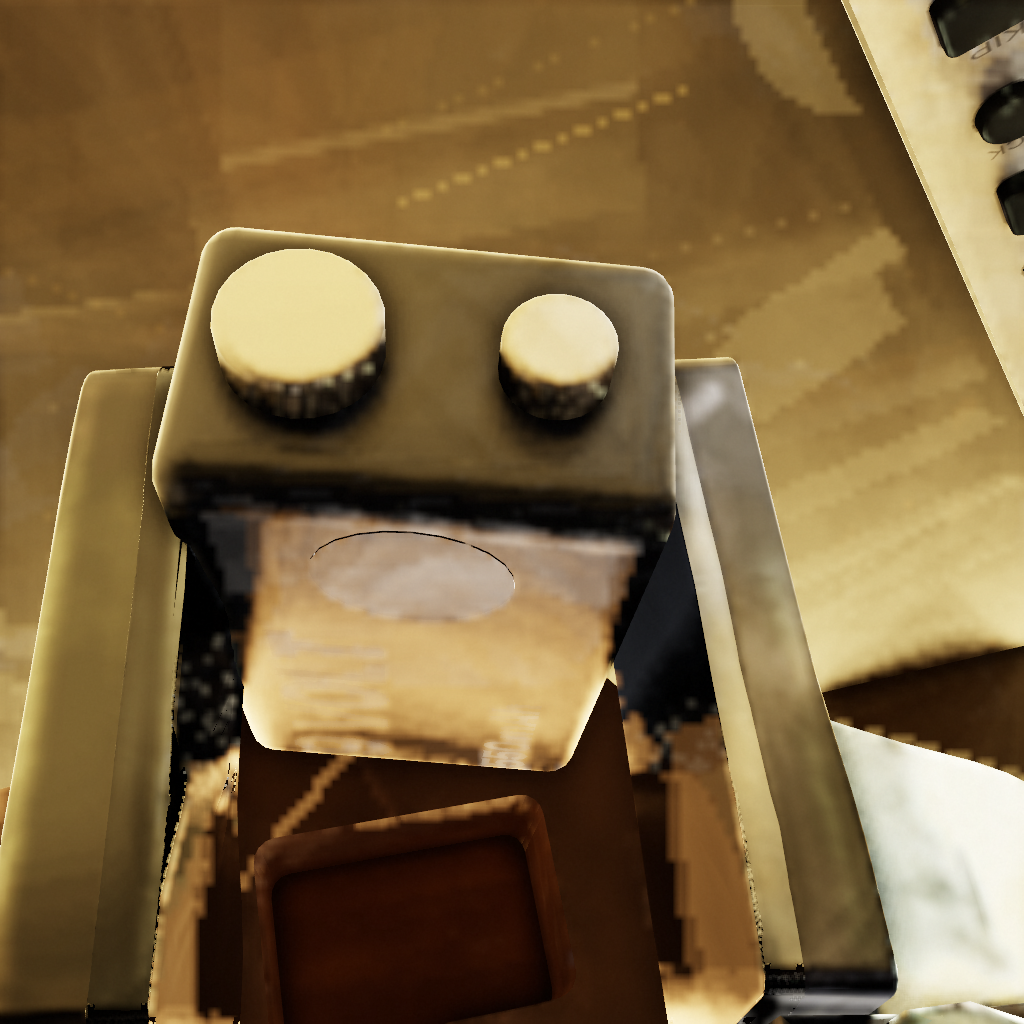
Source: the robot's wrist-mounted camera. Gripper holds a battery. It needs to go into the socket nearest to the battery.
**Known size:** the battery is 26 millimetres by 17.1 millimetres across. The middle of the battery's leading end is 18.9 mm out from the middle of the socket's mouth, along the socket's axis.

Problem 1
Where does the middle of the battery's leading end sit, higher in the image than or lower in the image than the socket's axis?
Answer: higher
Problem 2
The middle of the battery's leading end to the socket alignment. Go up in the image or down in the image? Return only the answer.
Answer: down
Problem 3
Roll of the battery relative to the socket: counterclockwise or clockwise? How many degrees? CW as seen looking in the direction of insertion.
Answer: 15 degrees clockwise
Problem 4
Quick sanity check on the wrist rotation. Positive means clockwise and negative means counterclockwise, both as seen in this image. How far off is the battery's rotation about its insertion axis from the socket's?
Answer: 15°
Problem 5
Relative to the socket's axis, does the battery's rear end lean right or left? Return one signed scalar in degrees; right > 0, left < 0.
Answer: -1
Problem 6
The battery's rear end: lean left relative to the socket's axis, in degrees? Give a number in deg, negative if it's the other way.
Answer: 1
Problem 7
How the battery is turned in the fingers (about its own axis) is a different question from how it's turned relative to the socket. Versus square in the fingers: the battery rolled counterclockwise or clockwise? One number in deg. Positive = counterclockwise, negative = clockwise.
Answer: -8
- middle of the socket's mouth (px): (413, 917)
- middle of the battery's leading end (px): (421, 668)
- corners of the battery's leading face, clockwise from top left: (283, 565), (575, 590), (568, 777), (252, 752)
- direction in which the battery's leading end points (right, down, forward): [-0.08, 0.46, 0.88]
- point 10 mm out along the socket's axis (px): (415, 898)
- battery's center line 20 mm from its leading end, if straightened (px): (427, 568)
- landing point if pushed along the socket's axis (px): (417, 733)
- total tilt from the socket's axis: 1 degree
